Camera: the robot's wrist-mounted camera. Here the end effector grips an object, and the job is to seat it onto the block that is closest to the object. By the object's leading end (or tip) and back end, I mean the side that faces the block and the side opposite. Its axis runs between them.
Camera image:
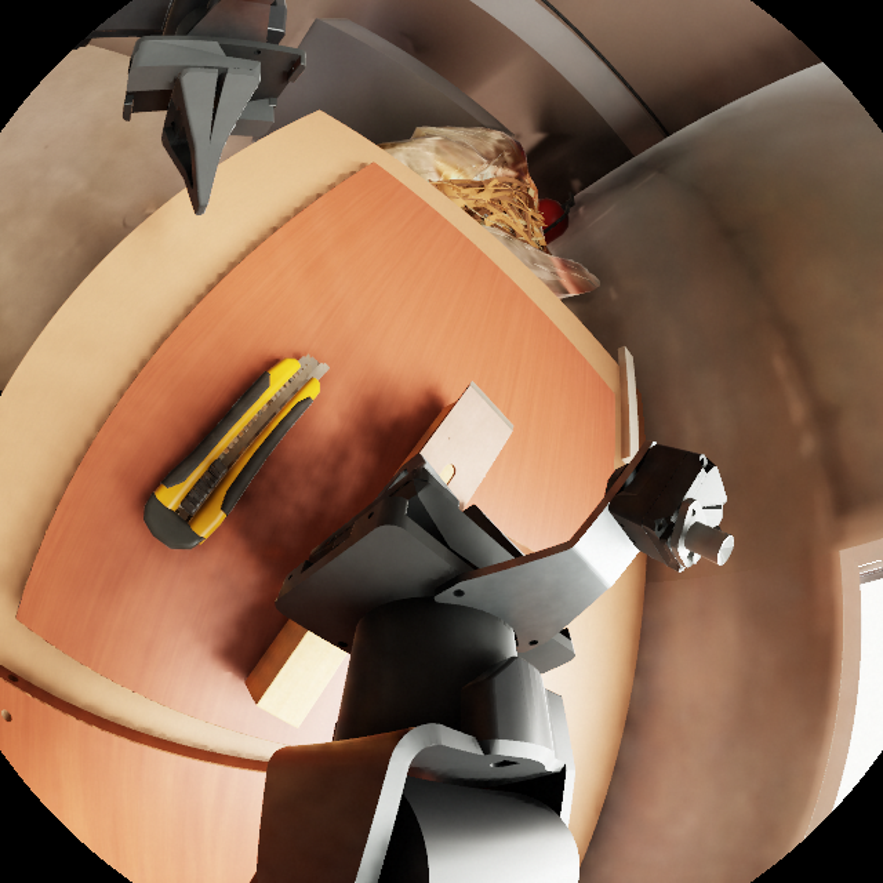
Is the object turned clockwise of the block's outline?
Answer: No.
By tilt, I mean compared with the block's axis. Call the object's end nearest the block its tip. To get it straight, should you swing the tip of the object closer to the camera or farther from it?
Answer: closer
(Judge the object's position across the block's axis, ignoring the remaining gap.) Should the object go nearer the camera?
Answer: Yes
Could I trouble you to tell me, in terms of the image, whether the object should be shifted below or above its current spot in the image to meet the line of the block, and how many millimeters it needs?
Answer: Below, 11.9 mm
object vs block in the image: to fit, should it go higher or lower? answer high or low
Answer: low
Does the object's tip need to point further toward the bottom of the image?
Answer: Yes
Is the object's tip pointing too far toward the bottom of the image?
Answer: No
